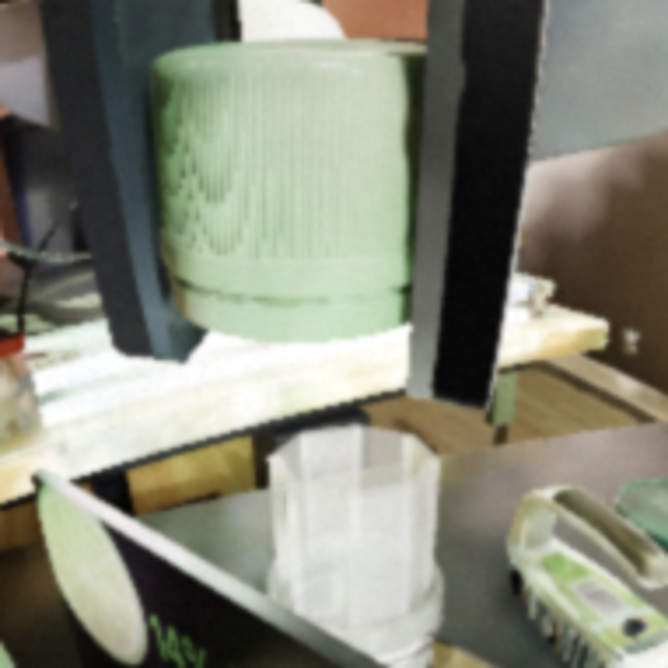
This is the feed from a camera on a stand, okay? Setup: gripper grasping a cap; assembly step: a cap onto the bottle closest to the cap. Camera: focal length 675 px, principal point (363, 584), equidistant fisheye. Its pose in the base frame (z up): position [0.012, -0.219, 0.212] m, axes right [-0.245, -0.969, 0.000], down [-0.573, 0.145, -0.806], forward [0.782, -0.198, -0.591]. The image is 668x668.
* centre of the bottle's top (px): (353, 457)
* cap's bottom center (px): (306, 283)
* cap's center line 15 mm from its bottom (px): (305, 130)
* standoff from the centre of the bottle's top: 23.2 mm
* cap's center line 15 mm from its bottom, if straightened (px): (302, 128)
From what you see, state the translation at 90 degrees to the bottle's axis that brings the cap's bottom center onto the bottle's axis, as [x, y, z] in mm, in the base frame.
[8.4, -6.4, 0.0]
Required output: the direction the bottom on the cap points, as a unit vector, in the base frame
[0.22, -0.02, -0.98]
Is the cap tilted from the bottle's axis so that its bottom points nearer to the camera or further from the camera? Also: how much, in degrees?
12.7° further
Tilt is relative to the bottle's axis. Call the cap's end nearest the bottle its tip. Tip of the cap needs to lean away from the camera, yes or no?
No
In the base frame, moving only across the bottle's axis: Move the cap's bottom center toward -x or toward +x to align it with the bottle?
+x
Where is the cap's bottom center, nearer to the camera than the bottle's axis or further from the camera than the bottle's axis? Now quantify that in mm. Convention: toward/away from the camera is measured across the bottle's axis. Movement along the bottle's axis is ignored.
9.5 mm nearer
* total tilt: 12.8°
